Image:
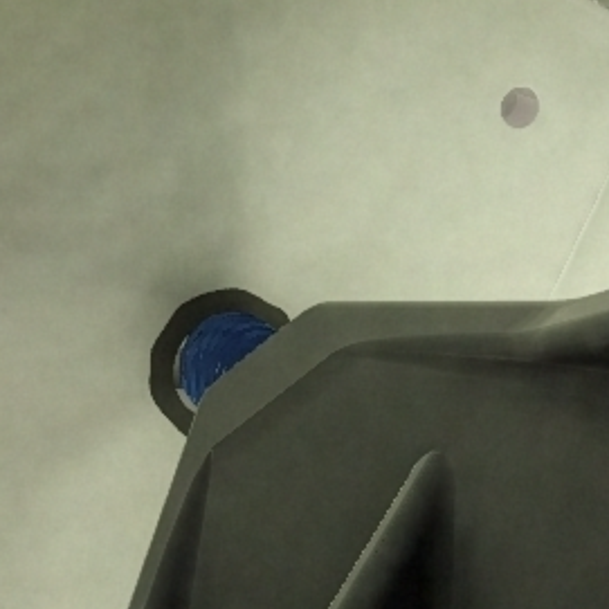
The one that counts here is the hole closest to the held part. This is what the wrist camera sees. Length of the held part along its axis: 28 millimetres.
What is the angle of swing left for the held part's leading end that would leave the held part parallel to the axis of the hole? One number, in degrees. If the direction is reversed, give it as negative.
1
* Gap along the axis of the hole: 5.2 mm

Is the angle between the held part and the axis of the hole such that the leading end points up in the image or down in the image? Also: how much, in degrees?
1° down
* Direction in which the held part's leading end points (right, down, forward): [-0.39, -0.27, 0.88]
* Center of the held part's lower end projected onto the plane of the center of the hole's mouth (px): (206, 344)
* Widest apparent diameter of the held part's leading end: 108 px
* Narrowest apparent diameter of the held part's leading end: 99 px
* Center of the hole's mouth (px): (226, 368)

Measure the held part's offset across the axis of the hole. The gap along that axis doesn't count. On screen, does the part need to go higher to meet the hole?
No

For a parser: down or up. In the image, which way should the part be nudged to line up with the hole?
down
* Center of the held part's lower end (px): (227, 361)
